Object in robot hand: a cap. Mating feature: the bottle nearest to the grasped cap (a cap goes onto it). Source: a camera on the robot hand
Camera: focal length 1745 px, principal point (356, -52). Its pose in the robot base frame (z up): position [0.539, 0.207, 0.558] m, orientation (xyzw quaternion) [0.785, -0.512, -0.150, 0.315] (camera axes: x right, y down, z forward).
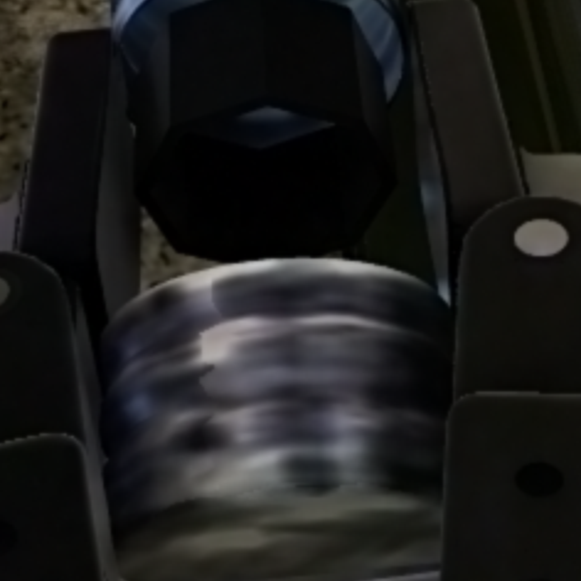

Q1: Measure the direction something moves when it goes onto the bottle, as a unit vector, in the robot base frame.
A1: [0.00, 0.00, -1.00]
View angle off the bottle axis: 48 degrees
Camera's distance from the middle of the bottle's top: 16.3 cm
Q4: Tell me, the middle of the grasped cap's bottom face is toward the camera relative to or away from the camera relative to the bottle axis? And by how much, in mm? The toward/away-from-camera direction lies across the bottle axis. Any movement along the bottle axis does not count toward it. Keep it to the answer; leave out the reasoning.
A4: Toward, 2.5 mm
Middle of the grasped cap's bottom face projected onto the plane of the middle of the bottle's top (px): (267, 168)
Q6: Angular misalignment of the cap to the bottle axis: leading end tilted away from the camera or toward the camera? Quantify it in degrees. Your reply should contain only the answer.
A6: Toward, 15 degrees
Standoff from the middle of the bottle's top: 18.1 mm
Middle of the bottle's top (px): (267, 187)
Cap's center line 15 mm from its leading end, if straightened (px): (288, 488)
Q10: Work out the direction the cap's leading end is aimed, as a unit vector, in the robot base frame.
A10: [0.23, 0.11, -0.97]
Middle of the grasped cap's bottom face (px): (277, 330)
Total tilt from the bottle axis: 15 degrees
